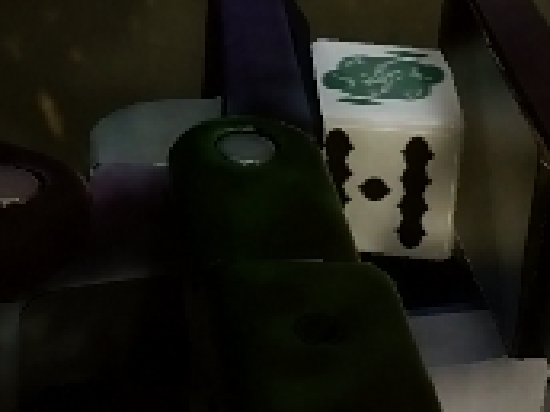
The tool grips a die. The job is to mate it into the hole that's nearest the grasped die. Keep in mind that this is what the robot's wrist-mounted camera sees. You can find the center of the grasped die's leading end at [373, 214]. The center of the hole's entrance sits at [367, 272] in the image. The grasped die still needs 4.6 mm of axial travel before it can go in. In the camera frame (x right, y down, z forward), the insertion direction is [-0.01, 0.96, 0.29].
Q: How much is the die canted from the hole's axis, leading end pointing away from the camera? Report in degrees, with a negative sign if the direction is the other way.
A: +10.3

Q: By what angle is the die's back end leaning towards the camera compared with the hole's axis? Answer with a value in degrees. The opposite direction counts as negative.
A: +10.3

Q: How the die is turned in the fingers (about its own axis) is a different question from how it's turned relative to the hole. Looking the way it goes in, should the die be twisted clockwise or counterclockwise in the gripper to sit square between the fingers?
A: It should be twisted counterclockwise in the gripper.

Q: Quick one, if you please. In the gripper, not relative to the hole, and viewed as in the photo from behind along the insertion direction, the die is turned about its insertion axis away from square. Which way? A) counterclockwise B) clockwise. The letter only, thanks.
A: B

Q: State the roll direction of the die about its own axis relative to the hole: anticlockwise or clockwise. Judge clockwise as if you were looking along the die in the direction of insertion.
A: Clockwise

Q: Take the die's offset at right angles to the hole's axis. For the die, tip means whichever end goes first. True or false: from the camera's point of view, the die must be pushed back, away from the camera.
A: False

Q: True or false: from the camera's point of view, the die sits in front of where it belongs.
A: False
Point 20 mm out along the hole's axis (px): [380, 85]
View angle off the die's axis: 57.3 deg
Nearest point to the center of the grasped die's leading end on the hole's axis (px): [370, 231]
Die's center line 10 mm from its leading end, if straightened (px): [379, 122]
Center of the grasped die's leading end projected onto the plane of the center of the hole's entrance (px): [370, 254]
